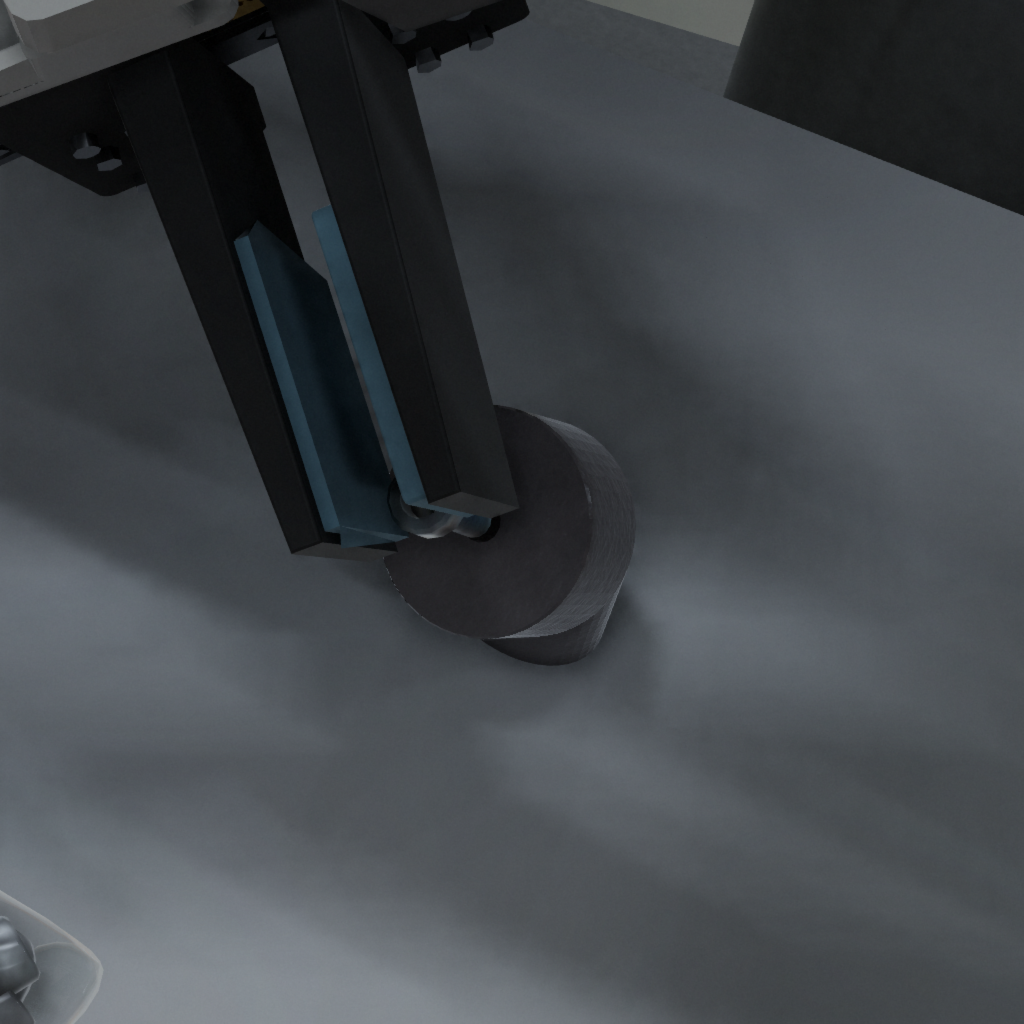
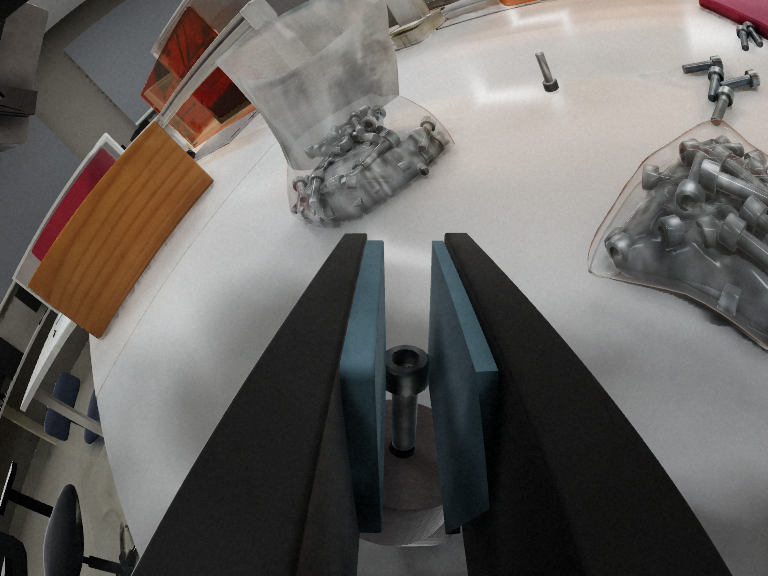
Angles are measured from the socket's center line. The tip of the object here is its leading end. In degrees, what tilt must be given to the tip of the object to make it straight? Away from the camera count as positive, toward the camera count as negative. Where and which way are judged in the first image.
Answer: -8°

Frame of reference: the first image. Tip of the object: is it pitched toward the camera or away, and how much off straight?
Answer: Away, 8°

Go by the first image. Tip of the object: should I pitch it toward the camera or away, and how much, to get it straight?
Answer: Toward, 8°
